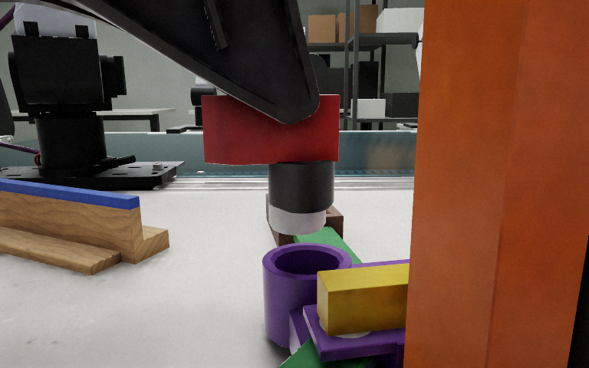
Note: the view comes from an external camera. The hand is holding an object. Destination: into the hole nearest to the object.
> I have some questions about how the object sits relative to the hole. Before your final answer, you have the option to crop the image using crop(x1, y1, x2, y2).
crop(130, 50, 370, 290)
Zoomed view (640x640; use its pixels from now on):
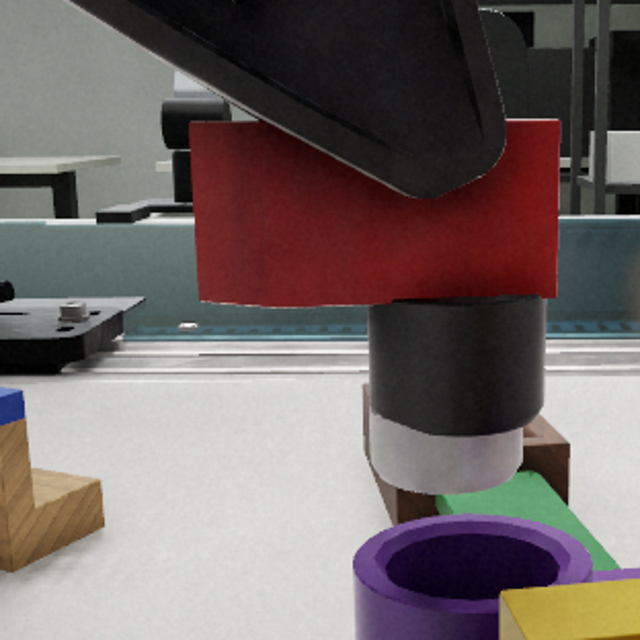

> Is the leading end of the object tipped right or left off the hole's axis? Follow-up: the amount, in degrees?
Left, 0.2°

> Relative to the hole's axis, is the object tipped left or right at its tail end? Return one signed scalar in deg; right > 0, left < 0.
0.2
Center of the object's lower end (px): (446,471)
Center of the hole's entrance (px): (472,556)
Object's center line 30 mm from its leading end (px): (445,257)
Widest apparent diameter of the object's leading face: 147 px
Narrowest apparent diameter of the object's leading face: 49 px
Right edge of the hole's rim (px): (567,556)
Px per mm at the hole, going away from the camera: 2.8
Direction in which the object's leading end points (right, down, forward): [0.01, 0.97, 0.23]
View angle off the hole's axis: 66.5°
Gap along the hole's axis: 13 mm
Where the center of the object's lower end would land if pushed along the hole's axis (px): (447,558)
